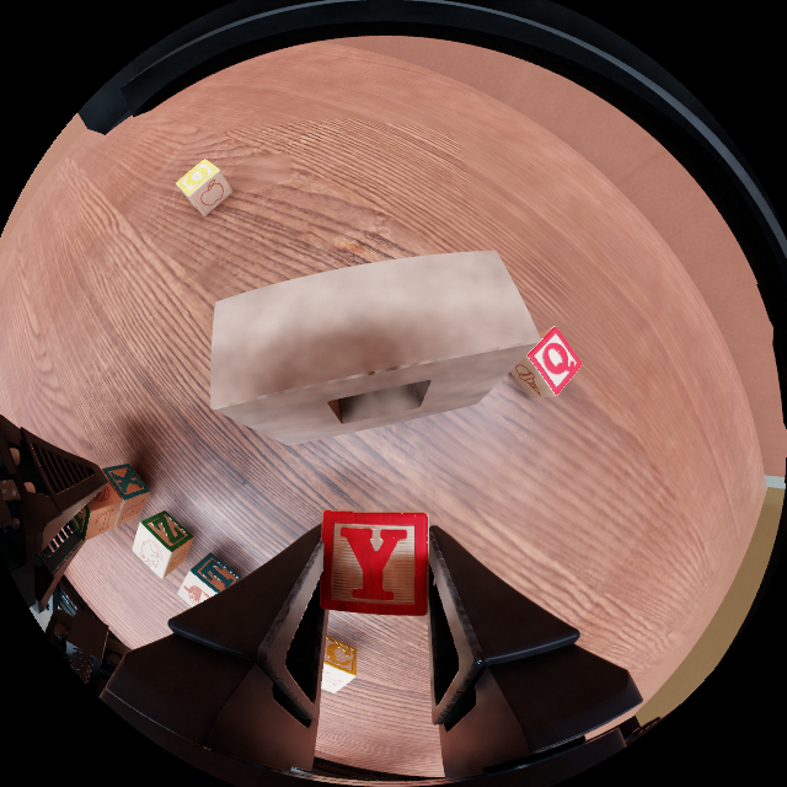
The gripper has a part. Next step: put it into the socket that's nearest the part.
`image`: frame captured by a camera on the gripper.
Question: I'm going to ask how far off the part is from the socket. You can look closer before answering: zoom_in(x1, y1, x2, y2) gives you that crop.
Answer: zoom_in(200, 340, 590, 730)
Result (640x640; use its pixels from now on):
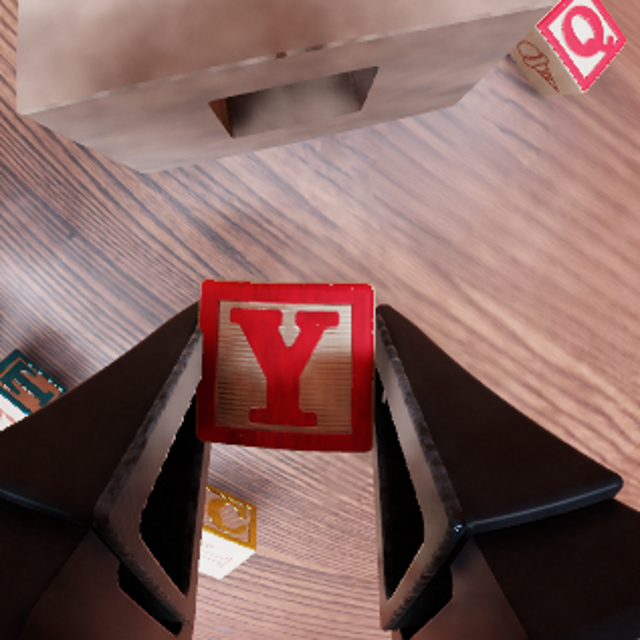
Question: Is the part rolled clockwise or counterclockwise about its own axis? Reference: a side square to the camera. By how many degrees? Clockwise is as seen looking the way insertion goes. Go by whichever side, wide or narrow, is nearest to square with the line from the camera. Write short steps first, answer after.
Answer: Across its leading end, its midline runs from (223, 282) to (373, 285)
Square to the camera, that would run from (220, 281) to (372, 285)
So it's rolled about 8° counterclockwise
Answer: counterclockwise, 8°
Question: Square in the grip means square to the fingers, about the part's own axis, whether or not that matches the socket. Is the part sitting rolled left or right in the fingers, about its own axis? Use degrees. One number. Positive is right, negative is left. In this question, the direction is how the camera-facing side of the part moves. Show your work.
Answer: Across its leading end, its midline runs from (223, 282) to (373, 285)
Square in the fingers, that would run from (221, 281) to (373, 285)
So it's rolled about 7° left
Answer: -7
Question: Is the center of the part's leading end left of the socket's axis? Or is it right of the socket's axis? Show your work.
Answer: Leading end at (296, 285), socket at (295, 107)
Gap along the axis ≈ 34.7 mm
Pushed straight in, it lands at (259, 118)
Its miss has a component of 37.4 px left
Scale that way ≈ 4.89 px/mm
Offset = 37.4 / 4.89 = 7.6 mm
Answer: left
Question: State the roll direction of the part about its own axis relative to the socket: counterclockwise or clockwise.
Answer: counterclockwise
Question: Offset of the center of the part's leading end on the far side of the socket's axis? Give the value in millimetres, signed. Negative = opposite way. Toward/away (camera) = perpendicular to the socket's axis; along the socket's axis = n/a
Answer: 2.2
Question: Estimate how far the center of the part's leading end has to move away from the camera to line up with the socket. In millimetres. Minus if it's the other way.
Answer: -2.2
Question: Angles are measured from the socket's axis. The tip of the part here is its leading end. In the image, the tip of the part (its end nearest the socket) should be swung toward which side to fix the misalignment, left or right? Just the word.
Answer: left
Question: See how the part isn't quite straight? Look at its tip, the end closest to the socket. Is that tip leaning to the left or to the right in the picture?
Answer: Right
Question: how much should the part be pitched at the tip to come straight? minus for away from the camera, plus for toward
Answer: +8°
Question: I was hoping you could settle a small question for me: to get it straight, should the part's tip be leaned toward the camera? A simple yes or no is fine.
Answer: Yes
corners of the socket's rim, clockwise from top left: (206, 101), (380, 65), (360, 111), (232, 139)
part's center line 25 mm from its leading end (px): (294, 407)
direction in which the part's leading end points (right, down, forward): [0.01, -0.90, 0.44]
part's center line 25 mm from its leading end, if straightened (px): (325, 400)
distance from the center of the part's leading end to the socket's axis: 8.0 mm
